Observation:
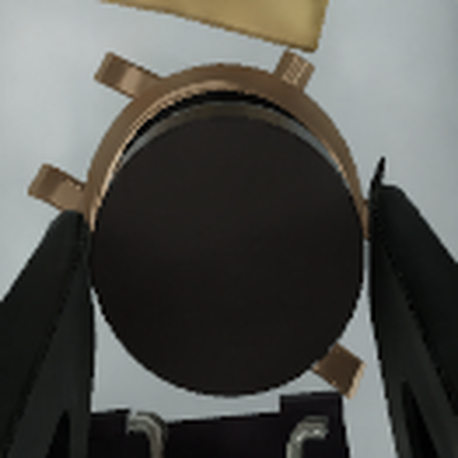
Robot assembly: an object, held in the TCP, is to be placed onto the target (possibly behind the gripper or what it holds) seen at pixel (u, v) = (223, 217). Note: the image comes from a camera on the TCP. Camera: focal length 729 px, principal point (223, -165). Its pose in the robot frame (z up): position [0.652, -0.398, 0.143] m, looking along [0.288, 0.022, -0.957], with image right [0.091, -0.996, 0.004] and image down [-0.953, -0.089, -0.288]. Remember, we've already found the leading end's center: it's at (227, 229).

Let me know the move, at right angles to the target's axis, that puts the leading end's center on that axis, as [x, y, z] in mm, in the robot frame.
[0.1, 0.6, 0.0]
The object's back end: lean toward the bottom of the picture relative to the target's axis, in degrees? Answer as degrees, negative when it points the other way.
14
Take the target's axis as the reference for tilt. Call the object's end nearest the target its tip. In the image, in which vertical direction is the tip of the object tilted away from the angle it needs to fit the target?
Up
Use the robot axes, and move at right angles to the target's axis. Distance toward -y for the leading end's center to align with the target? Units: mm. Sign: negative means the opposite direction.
-0.6
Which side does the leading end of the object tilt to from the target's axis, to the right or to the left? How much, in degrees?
1° right
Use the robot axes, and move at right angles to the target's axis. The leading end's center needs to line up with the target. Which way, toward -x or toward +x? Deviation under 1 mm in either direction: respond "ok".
ok
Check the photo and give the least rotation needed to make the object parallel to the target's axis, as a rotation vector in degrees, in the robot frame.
[-1, 14, 0]
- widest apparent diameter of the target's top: 306 px
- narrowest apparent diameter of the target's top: 274 px
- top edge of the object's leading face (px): (227, 101)
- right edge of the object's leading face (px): (354, 229)
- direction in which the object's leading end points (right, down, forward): [0.01, 0.04, 1.00]
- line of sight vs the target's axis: 11°
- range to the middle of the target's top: 11.7 cm
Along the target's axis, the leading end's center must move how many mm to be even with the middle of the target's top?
Hard to tell from nearly end-on: roughly 4 to 17 mm. A look from the side would settle it.
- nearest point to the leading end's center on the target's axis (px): (223, 228)
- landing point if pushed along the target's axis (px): (227, 218)
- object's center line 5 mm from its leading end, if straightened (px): (228, 238)
